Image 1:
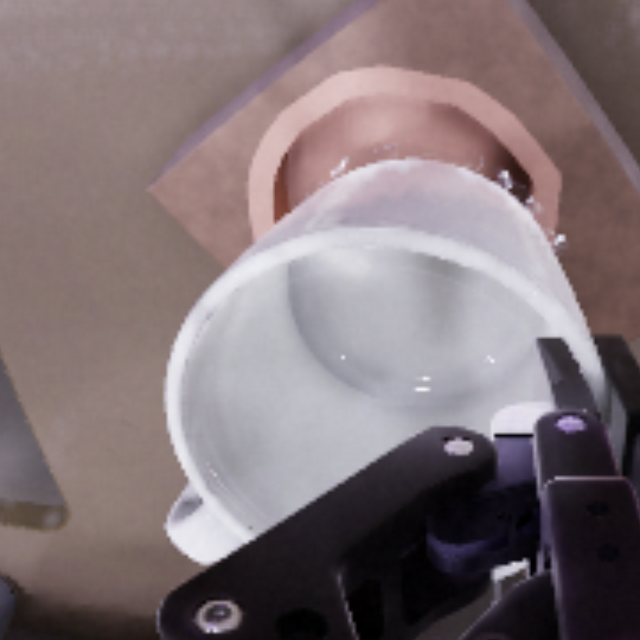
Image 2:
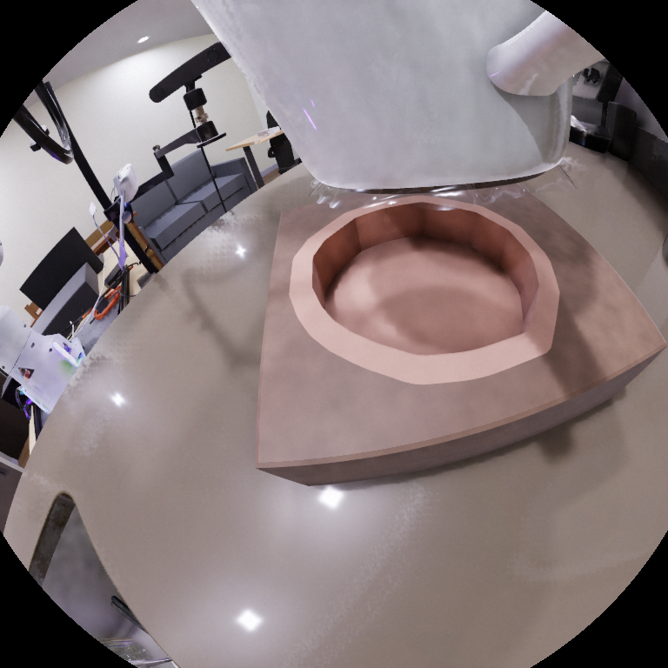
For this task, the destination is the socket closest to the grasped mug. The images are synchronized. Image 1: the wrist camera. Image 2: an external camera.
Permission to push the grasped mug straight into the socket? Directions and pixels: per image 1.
Not yet. Swing the grasped mug's rear end 8° to the far side, pivoting on its leading end. Shift the grasped mug 8.3 mm left. Then push it straight in.
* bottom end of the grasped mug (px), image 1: (419, 286)
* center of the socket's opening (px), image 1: (401, 220)
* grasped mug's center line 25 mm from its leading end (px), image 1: (409, 331)
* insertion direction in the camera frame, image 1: [0.08, -0.63, 0.77]
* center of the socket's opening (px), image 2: (428, 254)
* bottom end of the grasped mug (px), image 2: (438, 154)
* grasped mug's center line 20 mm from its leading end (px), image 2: (423, 91)
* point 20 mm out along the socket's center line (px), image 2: (428, 201)
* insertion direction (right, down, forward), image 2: [0.21, 0.60, 0.77]
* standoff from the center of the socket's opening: 32.9 mm
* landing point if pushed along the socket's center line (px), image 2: (438, 243)
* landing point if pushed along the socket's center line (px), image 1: (428, 225)
